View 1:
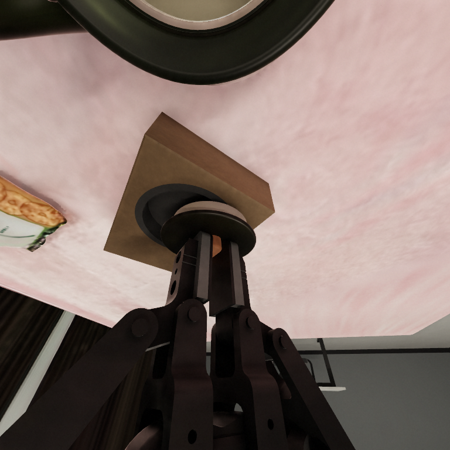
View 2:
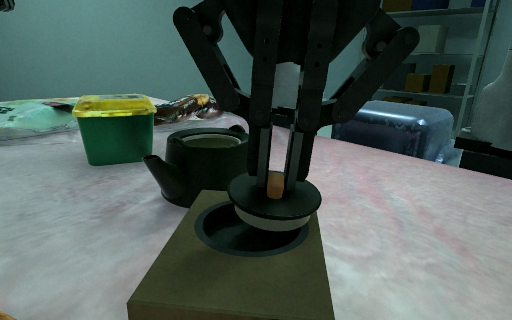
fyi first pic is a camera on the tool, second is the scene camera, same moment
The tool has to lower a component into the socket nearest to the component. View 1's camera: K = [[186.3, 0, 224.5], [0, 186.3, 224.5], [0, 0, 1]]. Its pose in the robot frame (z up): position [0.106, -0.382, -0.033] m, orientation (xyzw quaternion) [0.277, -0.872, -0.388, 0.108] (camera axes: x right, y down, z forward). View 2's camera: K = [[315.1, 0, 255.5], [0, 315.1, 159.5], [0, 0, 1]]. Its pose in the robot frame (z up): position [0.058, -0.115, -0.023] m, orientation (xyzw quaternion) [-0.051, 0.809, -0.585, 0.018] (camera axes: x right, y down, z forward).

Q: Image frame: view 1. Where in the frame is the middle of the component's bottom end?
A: (210, 225)
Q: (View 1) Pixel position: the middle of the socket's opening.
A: (186, 225)
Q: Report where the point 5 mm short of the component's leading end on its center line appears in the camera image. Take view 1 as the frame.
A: (209, 231)
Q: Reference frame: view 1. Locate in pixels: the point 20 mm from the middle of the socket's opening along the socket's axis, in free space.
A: (181, 248)
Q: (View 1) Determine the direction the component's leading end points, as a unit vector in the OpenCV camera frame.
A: [0.03, -0.80, 0.59]
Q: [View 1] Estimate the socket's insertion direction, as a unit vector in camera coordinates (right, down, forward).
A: [0.03, -0.74, 0.68]
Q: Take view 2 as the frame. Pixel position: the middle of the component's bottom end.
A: (272, 208)
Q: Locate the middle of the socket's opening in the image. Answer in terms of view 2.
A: (251, 222)
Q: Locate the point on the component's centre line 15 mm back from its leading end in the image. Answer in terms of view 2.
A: (274, 188)
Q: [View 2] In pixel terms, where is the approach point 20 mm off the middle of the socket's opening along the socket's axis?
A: (252, 193)
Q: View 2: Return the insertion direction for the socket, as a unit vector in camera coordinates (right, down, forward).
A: [-0.03, 0.95, 0.31]
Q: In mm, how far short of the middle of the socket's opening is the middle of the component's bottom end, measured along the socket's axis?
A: 4.0 mm
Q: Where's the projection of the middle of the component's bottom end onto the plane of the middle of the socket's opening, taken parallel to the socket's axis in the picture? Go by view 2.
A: (272, 214)
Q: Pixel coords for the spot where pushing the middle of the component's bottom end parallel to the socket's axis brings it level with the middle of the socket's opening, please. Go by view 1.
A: (210, 221)
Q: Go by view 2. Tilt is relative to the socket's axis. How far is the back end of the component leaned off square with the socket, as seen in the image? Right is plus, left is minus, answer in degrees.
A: 3.1°
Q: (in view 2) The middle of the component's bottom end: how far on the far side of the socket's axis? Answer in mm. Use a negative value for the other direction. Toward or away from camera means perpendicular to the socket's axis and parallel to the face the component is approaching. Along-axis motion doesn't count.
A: +12.4
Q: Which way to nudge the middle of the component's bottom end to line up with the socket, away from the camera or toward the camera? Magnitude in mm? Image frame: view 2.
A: 12.4 mm toward
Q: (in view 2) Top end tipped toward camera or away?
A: toward
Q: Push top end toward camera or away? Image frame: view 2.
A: away
